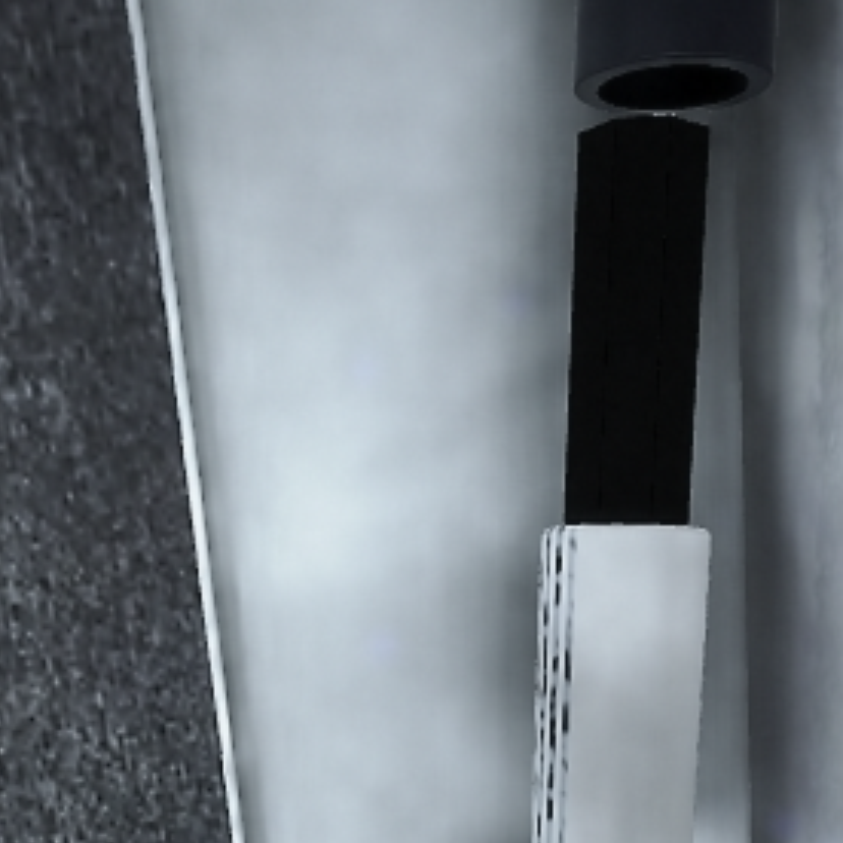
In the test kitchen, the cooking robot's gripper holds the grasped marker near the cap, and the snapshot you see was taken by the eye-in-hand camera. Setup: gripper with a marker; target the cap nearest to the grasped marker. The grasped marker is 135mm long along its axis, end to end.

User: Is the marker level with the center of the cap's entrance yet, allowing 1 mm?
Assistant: No
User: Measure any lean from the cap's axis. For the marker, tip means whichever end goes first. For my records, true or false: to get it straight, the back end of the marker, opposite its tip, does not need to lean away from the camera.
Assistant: False
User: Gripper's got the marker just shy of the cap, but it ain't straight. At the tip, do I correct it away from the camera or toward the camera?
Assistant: Toward
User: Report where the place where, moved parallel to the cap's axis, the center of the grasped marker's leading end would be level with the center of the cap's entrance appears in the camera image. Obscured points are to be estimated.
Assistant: (646, 78)
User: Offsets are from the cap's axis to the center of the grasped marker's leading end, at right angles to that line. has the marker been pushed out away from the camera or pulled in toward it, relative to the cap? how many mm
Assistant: pulled in toward the camera, 2.7 mm
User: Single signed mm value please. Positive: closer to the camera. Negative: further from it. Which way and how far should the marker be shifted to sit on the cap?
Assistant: -2.7
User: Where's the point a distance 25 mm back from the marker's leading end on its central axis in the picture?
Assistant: (631, 398)
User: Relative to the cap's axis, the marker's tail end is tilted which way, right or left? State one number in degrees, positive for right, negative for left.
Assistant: -0.7
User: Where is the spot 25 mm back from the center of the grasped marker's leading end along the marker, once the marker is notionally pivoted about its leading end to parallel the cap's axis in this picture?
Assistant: (634, 400)
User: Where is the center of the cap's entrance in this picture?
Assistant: (672, 84)
